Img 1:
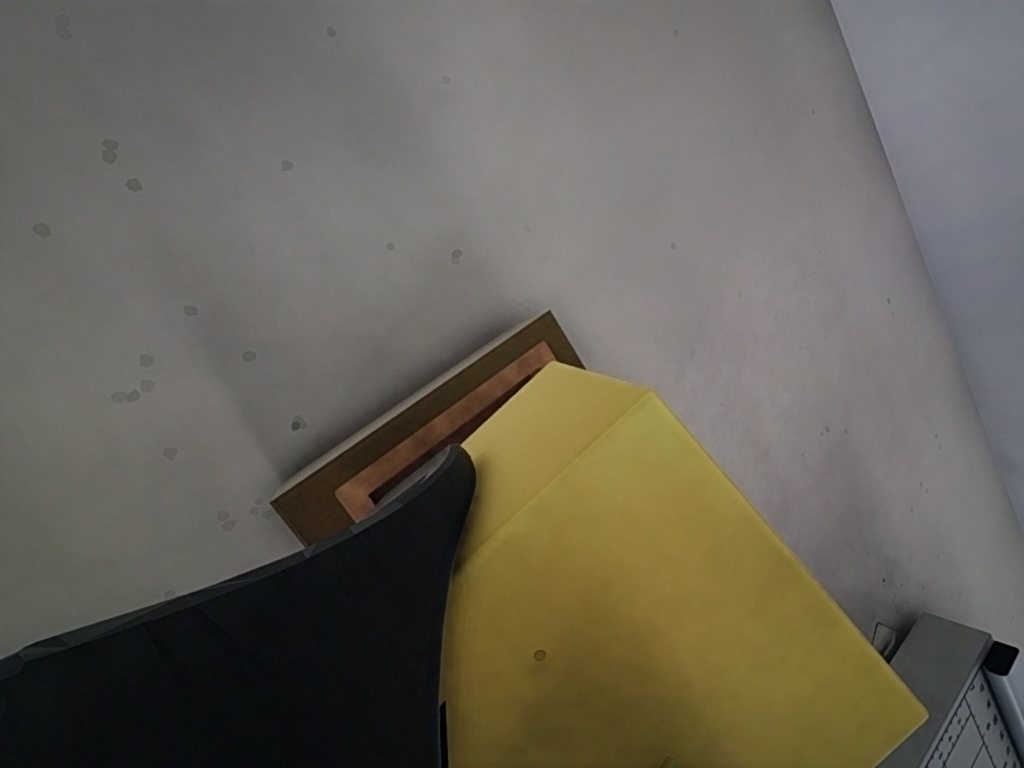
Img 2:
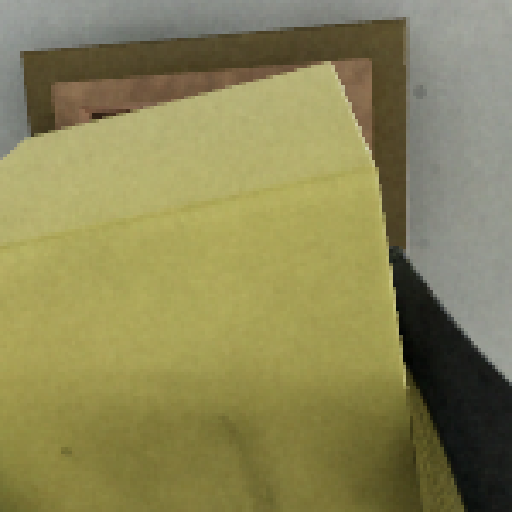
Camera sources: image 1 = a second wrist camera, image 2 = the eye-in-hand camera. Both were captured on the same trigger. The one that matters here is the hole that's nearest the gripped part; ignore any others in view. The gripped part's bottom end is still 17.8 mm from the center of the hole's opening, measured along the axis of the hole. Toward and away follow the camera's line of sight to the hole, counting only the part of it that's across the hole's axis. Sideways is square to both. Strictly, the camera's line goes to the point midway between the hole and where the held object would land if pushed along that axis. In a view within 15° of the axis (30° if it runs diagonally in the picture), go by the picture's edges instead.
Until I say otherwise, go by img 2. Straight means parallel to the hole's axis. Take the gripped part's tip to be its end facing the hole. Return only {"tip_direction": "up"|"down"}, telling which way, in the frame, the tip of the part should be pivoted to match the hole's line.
{"tip_direction": "down"}
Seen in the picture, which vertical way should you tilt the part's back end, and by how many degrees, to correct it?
Up, 20°
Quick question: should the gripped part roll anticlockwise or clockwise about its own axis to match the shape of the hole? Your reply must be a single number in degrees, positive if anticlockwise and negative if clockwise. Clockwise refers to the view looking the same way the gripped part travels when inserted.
-9
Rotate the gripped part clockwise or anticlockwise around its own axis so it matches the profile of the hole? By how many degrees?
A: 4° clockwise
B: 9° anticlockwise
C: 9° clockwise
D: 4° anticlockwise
C
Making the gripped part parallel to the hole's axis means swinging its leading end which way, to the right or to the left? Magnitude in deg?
0°
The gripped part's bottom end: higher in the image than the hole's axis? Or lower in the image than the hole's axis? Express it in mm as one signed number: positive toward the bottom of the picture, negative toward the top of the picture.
1.1
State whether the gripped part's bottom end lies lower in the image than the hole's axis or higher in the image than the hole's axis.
lower
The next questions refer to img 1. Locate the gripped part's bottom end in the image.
[543, 527]
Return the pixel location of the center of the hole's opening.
[519, 510]
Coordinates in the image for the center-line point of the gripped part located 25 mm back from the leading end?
[565, 582]
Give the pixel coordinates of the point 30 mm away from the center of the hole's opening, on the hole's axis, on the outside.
[571, 537]
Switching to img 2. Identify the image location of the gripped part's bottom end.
[210, 243]
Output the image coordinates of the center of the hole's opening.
[216, 231]
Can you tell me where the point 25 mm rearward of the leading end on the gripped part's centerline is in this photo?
[199, 304]
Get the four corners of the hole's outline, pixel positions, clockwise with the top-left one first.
[77, 107], [345, 86], [351, 351], [102, 360]
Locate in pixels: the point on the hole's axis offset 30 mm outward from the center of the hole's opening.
[205, 243]
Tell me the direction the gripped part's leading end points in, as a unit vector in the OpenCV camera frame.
[0.09, -0.51, 0.86]
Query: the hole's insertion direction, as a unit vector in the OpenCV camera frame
[0.09, -0.19, 0.98]
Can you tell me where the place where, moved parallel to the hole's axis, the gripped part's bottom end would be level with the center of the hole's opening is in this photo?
[216, 236]
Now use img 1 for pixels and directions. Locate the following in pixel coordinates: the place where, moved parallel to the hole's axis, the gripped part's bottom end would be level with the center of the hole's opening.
[515, 512]
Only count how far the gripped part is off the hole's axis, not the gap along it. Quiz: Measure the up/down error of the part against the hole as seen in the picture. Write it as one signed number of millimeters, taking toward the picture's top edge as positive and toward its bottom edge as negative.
-0.9 mm
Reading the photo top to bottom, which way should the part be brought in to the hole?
Toward the top
